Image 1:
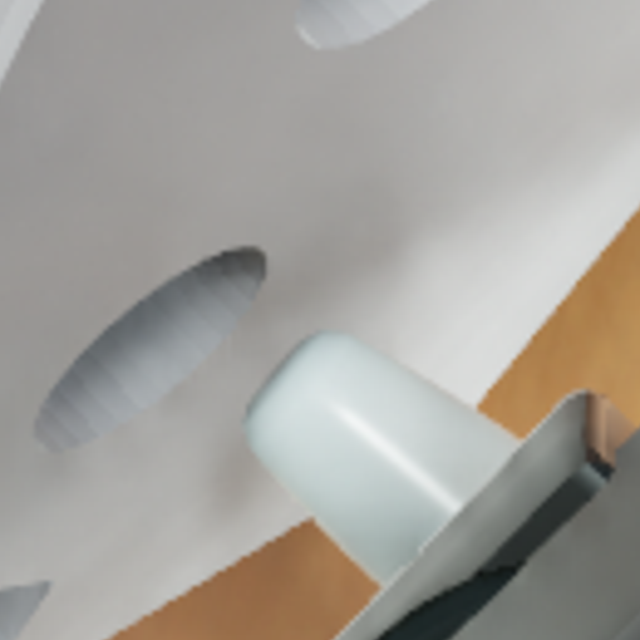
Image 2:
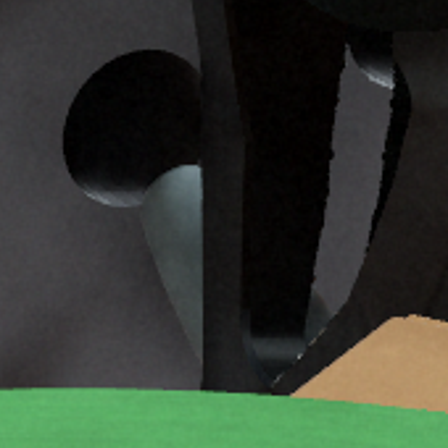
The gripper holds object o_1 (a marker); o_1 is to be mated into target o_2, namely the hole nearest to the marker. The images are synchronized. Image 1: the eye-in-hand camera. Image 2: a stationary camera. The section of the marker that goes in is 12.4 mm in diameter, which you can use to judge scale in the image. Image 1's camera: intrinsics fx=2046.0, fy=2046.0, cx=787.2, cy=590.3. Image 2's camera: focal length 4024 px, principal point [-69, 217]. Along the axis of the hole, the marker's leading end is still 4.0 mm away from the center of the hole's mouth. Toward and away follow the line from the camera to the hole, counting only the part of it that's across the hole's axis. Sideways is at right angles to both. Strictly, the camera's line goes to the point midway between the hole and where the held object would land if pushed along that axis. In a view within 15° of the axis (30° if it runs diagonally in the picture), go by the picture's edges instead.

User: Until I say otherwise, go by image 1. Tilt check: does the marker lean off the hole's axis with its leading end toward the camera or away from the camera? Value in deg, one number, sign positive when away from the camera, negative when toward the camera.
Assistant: -18
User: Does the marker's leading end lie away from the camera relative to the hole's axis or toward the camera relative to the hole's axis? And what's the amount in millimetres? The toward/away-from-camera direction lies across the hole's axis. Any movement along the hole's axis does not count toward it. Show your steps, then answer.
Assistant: Image 1: leading end at [276, 371], hole at [153, 350]
Image 2: leading end at [174, 190], hole at [137, 128]
Let g be the gap along the axis, d the offset away from image 1's camera, and s the offset to the right in image 1
s ≈ 3.8 mm
In image 1 it looks 4.8 mm out along the axis: 0.96 g + 0.29 d - 0.01 s = 4.8
In image 2 it looks 2.6 mm across the axis (down is positive): 0.99 d - 0.17 s = 2.6
Solving: g = 4.0 mm, d = 3.3 mm
Answer: 3.3 mm away
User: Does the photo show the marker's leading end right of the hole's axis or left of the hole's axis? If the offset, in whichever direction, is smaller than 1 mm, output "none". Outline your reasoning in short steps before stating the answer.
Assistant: Leading end at [276, 371], hole at [153, 350]
Gap along the axis ≈ 4.0 mm
Pushed straight in, it lands at [223, 314]
Its miss has a component of 75.8 px right
Scale that way ≈ 19.77 px/mm
Offset = 75.8 / 19.77 = 3.8 mm
Answer: Right
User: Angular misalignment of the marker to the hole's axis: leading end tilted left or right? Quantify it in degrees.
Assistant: 8 degrees left
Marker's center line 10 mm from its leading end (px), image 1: [425, 493]
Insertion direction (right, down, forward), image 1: [-0.68, -0.73, 0.00]
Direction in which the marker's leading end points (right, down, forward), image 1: [-0.72, -0.62, -0.32]
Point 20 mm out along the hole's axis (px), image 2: [245, 205]
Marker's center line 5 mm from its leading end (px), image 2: [197, 226]
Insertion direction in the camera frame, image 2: [-0.41, -0.34, 0.84]
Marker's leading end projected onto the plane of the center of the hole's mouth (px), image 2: [153, 175]
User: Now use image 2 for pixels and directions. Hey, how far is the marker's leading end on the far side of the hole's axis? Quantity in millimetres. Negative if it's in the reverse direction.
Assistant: 4.4
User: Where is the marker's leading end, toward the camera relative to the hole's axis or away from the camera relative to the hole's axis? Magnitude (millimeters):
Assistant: 4.4 mm away
